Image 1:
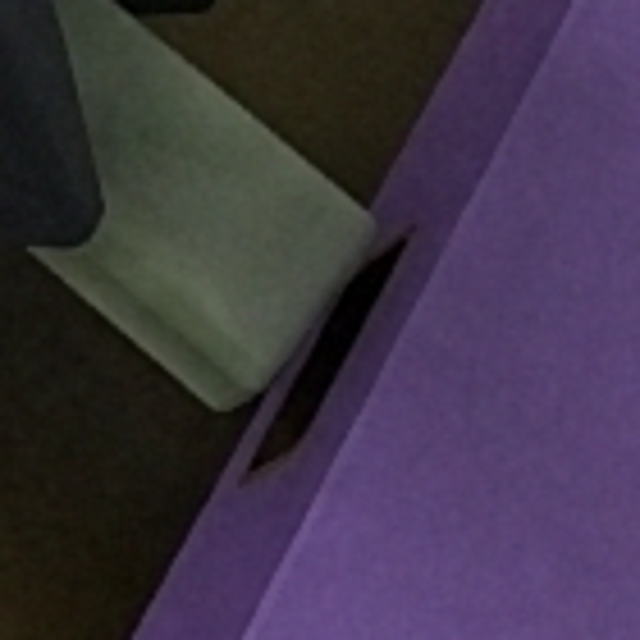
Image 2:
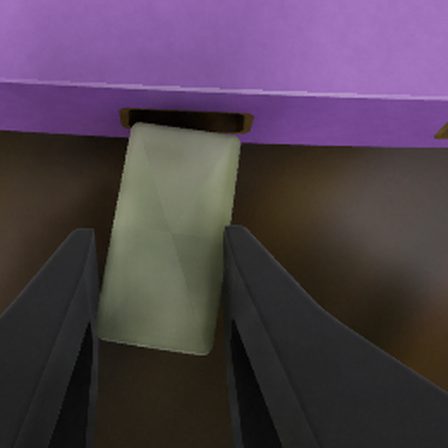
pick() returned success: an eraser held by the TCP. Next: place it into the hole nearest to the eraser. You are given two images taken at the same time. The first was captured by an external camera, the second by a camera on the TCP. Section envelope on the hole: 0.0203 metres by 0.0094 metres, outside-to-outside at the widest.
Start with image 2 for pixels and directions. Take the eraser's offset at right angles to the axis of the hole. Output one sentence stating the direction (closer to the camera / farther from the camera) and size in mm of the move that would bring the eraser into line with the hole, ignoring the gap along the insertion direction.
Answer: Move it 2 mm farther from the camera.

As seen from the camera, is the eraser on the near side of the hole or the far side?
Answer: near

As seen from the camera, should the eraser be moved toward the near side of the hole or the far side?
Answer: far

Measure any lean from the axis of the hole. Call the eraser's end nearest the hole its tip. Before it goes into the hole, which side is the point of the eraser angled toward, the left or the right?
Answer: It's angled toward the right.

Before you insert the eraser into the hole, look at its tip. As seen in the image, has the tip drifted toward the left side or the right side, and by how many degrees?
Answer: The right side, 5.8 degrees
